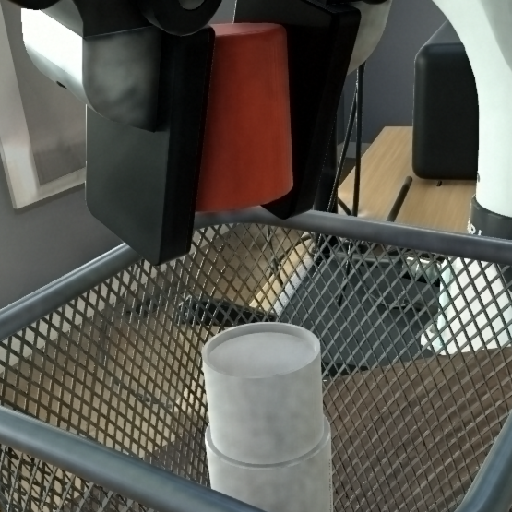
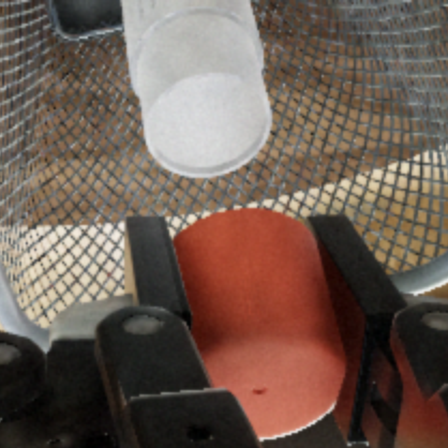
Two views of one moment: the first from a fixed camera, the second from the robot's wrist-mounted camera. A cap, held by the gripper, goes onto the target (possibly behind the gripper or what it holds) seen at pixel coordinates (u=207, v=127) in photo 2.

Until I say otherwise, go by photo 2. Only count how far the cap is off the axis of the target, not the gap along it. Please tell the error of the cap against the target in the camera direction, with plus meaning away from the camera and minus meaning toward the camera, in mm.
+6.2 mm

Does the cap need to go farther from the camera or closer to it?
Closer to the camera, by 6.2 mm.
